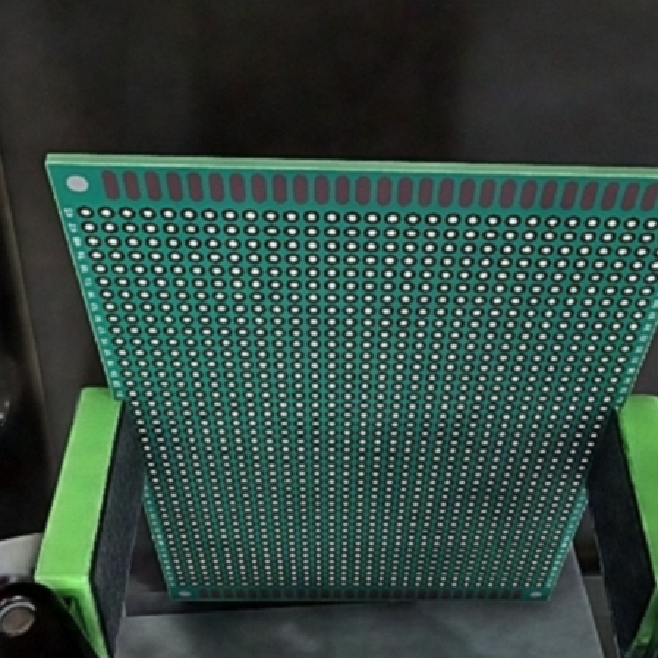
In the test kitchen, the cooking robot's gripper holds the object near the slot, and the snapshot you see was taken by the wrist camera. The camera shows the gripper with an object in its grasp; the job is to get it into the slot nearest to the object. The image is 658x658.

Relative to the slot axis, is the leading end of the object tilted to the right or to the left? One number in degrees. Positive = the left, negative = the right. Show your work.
Leading end at (361, 597)
50 mm back along its center line: (368, 473)
If it were straight, that would be at (368, 436)
The difference has a component of 0.6 px to the left
At about 5.65 px/mm, that's 0.6 / 5.65 = 0.1 mm
Its tail end leans asin(0.1 / 50) = 0° that way
Answer: 0
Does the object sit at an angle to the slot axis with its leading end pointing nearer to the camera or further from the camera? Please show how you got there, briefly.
If it were straight, the object would be seen about 35° from end-on
It's seen about 25° from end-on
Its tail end leans 35 - 25 = 10° nearer to the camera, so its leading end points further from the camera
Answer: further
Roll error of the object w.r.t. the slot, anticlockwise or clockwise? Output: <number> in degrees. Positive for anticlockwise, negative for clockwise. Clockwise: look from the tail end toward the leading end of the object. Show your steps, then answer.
Across its leading end, its midline runs from (172, 597) to (547, 597)
Matched to the slot, that would run from (171, 610) to (545, 585)
So it's rolled about 4° clockwise
Answer: -4
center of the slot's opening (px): (320, 593)
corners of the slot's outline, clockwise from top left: (121, 593), (510, 572), (515, 594), (119, 617)
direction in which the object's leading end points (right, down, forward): [-0.05, 0.59, 0.81]
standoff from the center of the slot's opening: 1.9 mm
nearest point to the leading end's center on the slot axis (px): (320, 588)
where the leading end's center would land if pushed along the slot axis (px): (361, 602)
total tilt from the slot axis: 10°
